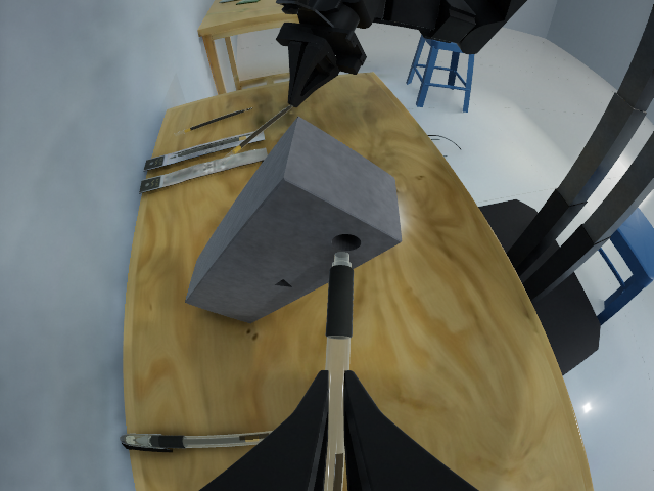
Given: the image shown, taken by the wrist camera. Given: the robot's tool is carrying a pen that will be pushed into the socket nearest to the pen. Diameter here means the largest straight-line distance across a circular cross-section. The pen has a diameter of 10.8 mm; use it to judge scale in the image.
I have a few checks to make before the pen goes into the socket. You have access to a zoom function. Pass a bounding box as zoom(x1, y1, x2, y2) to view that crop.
zoom(240, 200, 400, 360)
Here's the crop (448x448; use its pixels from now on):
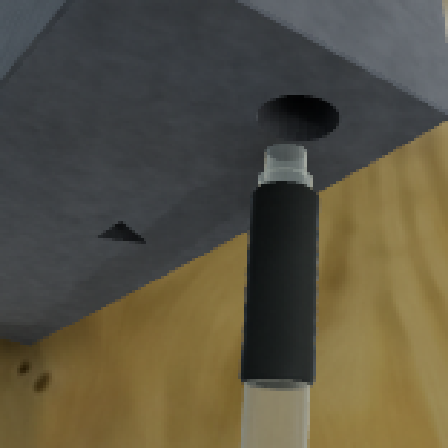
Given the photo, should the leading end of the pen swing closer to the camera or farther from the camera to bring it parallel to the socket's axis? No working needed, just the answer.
farther
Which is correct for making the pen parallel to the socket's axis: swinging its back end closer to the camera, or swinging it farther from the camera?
closer
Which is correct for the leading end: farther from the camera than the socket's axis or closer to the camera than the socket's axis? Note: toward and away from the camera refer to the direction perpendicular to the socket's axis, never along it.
farther
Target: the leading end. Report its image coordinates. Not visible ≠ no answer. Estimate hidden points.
(286, 152)
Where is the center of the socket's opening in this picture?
(298, 118)
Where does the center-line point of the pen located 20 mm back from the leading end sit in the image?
(281, 273)
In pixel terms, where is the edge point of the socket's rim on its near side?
(299, 94)
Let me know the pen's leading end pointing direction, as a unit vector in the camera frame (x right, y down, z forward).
[0.05, -0.90, 0.44]
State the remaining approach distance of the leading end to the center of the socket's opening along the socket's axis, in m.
0.0016 m
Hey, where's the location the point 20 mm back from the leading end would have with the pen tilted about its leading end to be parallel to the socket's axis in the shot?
(281, 267)
